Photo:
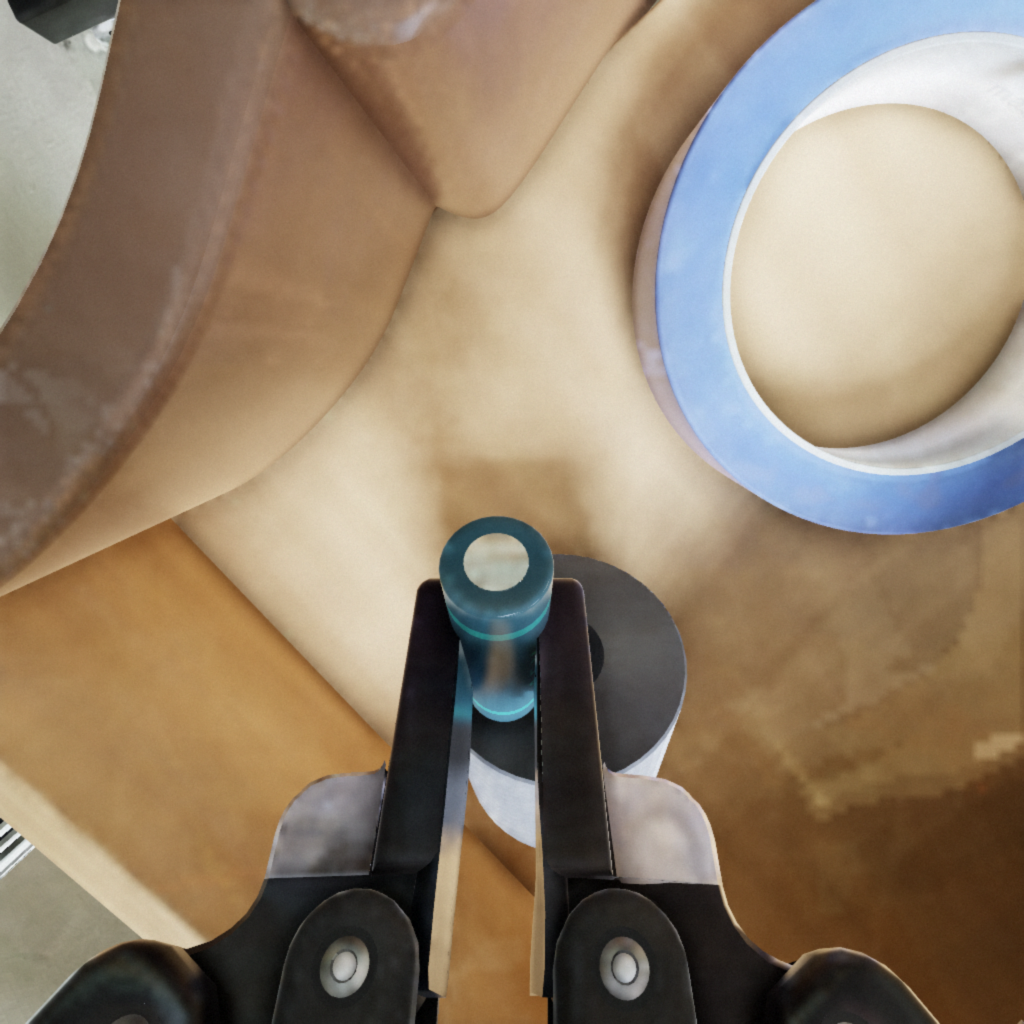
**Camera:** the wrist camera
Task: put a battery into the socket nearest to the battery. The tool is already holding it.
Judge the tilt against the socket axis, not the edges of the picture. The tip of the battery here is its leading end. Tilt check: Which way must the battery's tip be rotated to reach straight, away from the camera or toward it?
The tip must be rotated 8° toward the camera.

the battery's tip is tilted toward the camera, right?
no

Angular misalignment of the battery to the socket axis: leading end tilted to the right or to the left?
Left

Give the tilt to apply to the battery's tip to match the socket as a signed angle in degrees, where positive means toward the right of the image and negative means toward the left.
+3°

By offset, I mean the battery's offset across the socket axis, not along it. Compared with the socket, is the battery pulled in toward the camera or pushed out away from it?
Pulled in

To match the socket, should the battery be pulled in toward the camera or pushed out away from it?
Pushed out

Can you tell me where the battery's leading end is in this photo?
(504, 686)

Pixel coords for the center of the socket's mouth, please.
(557, 653)

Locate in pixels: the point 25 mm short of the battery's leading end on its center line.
(501, 639)

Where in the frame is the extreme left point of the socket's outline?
(511, 657)

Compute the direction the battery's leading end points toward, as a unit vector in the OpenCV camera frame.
[0.01, 0.54, 0.84]

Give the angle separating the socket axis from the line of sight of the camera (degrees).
27

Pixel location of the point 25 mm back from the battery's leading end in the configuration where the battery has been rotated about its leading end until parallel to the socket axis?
(491, 618)

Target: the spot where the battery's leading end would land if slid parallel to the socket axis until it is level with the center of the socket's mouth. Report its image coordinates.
(505, 690)

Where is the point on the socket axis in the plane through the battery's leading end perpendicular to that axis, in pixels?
(557, 649)
